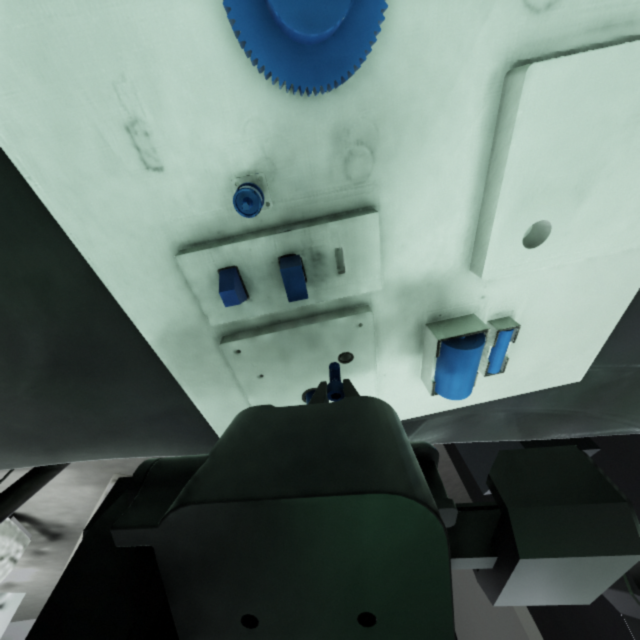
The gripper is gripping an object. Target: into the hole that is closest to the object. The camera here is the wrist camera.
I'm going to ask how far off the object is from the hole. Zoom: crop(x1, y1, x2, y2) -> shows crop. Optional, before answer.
crop(280, 310, 380, 410)
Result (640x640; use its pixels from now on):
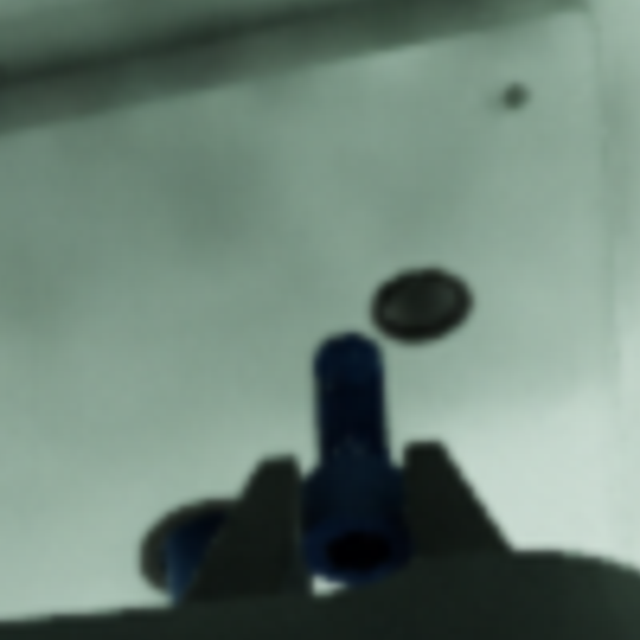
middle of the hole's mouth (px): (421, 306)
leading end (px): (347, 354)
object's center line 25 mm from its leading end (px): (357, 529)
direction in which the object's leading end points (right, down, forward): [0.00, -0.58, 0.81]
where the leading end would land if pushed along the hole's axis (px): (332, 293)
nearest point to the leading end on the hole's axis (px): (439, 367)

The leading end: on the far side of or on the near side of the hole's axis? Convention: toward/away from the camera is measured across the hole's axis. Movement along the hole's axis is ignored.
near side

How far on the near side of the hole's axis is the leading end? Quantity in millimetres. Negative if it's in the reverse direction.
6

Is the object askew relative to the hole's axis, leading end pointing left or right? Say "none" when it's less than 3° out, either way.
right
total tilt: 7°
